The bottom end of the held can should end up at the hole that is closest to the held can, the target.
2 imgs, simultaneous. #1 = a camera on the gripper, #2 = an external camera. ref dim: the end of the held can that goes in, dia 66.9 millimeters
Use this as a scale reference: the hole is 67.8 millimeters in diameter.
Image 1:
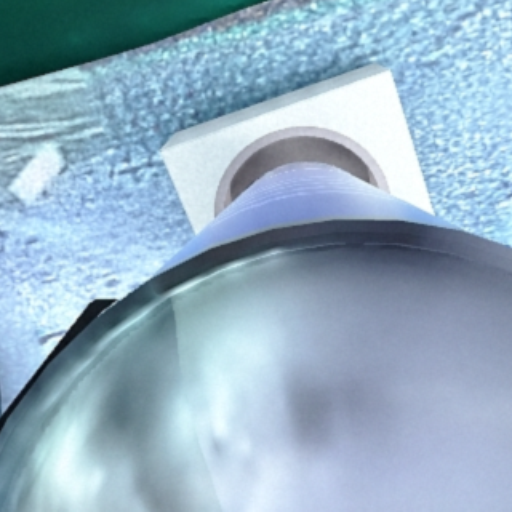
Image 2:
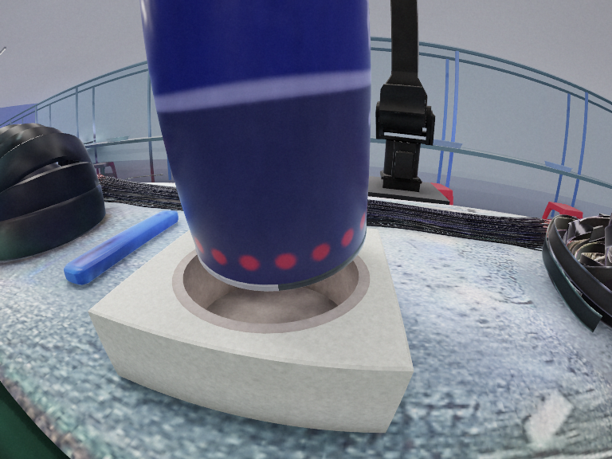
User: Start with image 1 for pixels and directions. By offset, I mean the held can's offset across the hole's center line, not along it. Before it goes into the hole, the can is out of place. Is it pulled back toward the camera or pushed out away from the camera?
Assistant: Pushed out
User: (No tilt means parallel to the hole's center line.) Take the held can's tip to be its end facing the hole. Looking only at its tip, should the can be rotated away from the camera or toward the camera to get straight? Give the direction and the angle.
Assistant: Toward the camera, 15°
